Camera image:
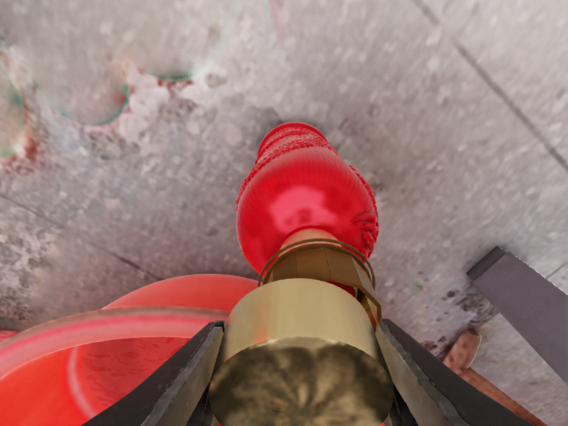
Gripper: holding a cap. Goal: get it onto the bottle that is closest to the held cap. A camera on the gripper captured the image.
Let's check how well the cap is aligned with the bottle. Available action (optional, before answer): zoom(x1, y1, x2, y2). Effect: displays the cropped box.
zoom(110, 96, 440, 426)
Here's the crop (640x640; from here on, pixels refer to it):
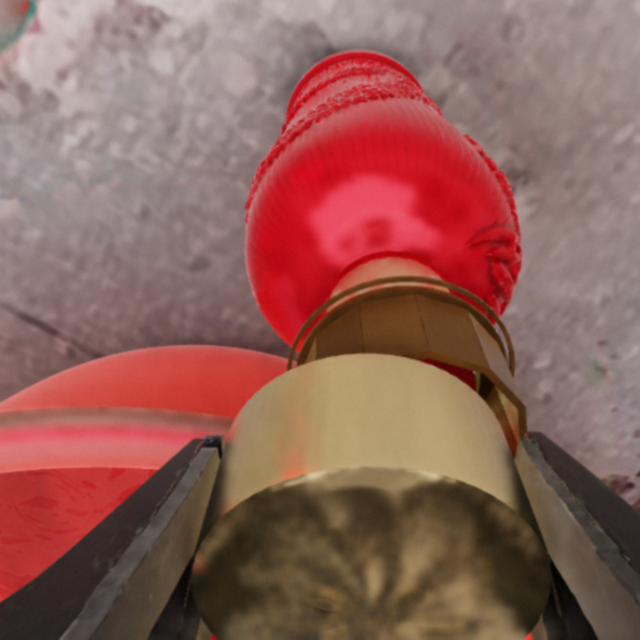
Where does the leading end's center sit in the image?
(364, 464)
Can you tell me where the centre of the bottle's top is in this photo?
(413, 447)
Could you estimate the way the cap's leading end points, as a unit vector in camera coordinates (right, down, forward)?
[0.01, -0.42, 0.91]
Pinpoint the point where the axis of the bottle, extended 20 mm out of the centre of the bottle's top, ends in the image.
(431, 551)
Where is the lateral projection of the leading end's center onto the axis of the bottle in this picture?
(417, 470)
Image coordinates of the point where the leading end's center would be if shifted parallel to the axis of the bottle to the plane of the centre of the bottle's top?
(363, 441)
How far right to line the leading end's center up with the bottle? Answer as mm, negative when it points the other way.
9
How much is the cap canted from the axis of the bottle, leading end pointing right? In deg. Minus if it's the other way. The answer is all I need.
1
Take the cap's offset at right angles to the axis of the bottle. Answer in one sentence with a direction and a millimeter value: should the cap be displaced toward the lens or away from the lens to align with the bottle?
It should be displaced 3 mm away from the lens.
